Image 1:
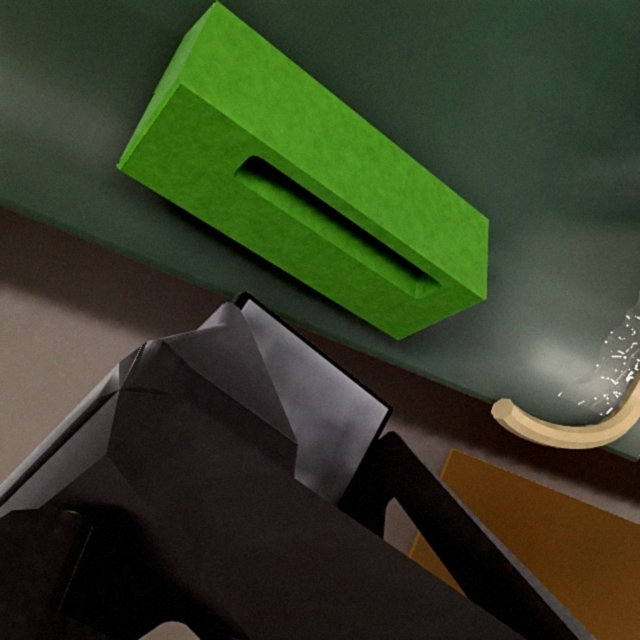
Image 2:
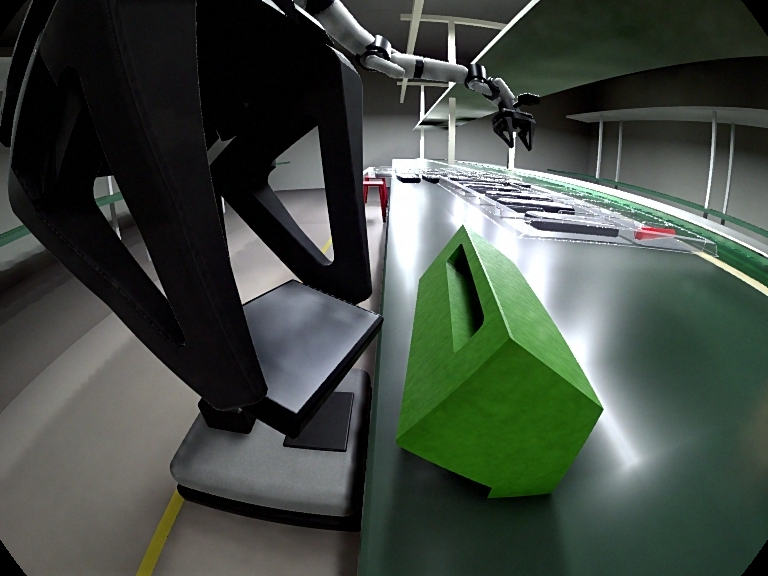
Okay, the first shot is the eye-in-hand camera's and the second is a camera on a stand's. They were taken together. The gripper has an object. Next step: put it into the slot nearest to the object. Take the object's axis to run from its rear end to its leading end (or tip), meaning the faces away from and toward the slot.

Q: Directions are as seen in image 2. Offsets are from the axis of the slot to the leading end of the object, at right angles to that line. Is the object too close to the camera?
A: Yes.

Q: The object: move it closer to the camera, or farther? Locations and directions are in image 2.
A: Farther

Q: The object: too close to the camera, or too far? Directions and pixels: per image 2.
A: Too close

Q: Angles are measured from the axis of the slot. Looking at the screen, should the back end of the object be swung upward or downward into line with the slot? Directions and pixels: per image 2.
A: upward

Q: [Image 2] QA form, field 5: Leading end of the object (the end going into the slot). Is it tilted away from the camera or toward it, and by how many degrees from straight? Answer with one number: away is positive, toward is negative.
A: -17.6°

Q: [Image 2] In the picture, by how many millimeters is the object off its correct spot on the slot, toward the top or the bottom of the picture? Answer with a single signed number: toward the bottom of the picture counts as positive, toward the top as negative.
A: +31.7 mm

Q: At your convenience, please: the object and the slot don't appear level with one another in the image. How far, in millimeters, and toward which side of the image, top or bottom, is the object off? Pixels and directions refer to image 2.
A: Toward the bottom, 31.7 mm
